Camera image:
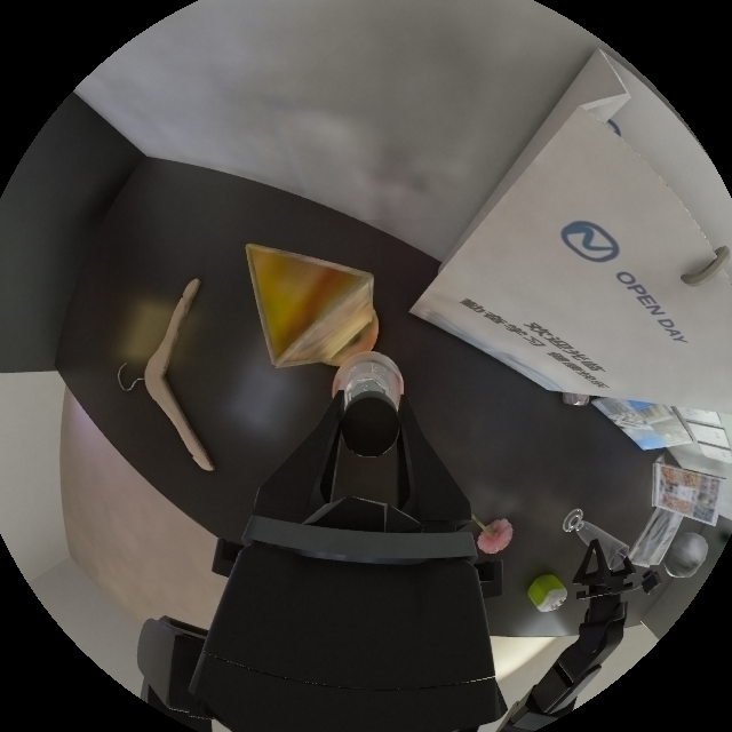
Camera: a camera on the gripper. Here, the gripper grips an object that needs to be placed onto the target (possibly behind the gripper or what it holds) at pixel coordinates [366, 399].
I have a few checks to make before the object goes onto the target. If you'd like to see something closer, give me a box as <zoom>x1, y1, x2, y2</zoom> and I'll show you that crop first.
<zoom>310, 360, 440, 490</zoom>
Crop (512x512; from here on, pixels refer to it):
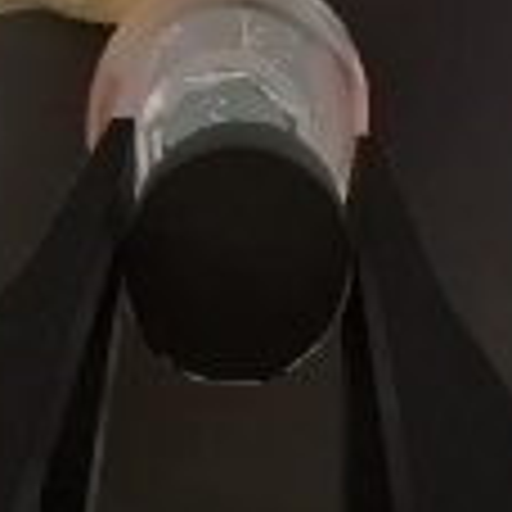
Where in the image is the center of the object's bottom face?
(237, 235)
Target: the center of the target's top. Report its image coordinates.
(222, 156)
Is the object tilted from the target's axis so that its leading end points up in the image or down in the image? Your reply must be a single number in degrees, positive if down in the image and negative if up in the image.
-5
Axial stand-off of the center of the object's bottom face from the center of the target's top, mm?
Hard to tell when looking along the axis: roughly 27 to 46 mm. A look from the side would help.
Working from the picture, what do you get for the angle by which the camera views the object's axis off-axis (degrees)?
17°
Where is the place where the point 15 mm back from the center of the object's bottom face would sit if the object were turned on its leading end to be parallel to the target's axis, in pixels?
(237, 260)
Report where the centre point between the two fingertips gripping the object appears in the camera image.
(244, 150)
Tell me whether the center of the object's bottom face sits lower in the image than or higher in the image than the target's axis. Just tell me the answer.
Lower
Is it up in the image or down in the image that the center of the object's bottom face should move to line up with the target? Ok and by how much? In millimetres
Up, 6.9 mm
